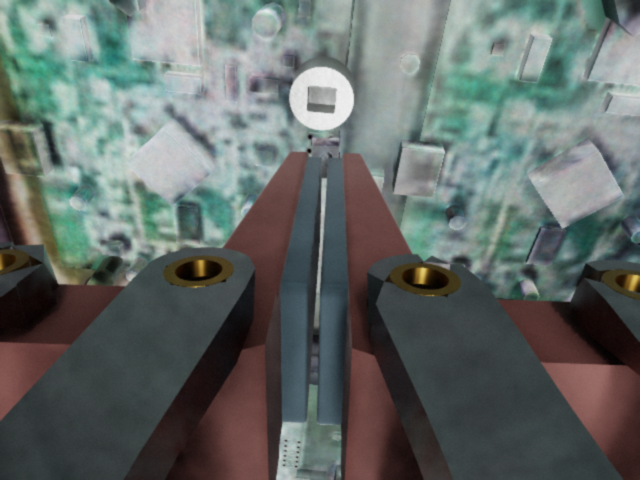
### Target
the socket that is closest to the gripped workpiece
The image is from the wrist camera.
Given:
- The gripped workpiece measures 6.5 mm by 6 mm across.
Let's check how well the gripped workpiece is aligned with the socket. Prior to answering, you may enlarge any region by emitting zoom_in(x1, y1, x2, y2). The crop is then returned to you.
zoom_in(250, 50, 390, 190)
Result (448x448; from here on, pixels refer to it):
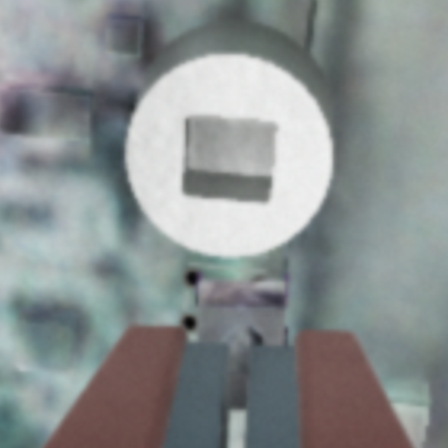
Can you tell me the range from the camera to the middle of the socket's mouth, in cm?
13.2 cm
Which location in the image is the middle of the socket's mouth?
(228, 159)
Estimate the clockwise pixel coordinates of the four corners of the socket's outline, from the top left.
(186, 113), (277, 121), (270, 204), (181, 196)
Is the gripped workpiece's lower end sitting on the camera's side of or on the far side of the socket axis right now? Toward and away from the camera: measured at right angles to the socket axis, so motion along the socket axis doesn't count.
far side
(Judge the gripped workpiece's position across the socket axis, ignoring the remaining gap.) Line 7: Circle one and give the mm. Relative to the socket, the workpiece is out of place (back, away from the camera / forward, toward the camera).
Back, away from the camera, 3.1 mm
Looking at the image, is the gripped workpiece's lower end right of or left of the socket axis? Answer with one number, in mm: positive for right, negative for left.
+2.5
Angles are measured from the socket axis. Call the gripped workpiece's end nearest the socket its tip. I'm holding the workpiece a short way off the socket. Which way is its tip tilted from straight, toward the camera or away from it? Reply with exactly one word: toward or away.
toward
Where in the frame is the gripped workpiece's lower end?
(243, 304)
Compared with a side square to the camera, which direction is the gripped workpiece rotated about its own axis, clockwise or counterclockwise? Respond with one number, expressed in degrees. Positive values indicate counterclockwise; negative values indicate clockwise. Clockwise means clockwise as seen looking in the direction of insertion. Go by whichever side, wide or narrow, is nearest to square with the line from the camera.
+2
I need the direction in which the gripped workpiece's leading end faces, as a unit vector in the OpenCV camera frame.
[0.04, -0.70, 0.72]
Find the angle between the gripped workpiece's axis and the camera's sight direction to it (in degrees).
33°
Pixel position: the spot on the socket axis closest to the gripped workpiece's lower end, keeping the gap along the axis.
(213, 259)
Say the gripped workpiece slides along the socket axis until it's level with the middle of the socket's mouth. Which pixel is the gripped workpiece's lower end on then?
(254, 200)
